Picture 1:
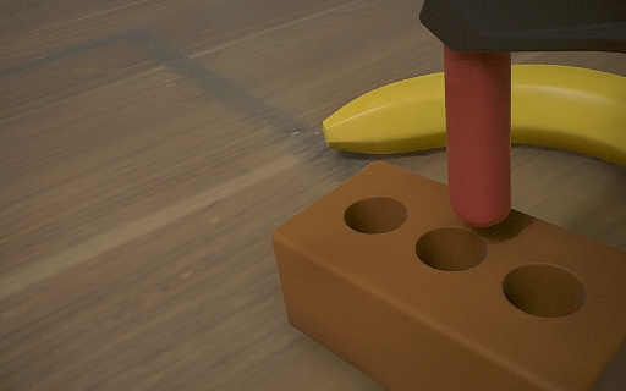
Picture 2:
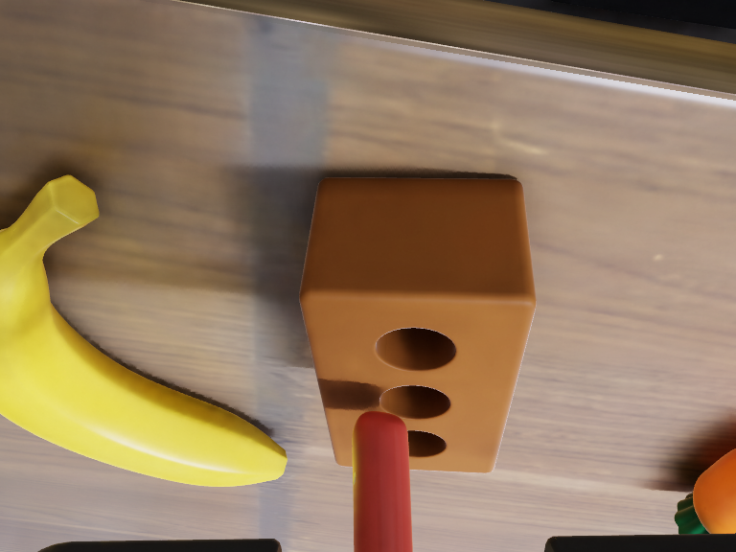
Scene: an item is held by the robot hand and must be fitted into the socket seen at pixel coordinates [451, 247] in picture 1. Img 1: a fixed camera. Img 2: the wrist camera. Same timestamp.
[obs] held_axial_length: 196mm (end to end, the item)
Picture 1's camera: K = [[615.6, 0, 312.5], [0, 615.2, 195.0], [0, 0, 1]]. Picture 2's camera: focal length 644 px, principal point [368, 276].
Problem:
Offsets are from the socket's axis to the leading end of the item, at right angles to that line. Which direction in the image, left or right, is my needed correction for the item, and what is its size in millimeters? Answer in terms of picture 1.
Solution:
Left, 7.6 mm

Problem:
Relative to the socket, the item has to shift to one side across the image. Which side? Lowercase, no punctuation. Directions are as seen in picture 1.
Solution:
left

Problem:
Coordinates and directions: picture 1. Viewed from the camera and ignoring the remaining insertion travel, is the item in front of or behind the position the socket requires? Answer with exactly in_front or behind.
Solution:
behind

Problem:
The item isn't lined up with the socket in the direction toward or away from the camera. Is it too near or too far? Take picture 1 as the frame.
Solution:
Too far
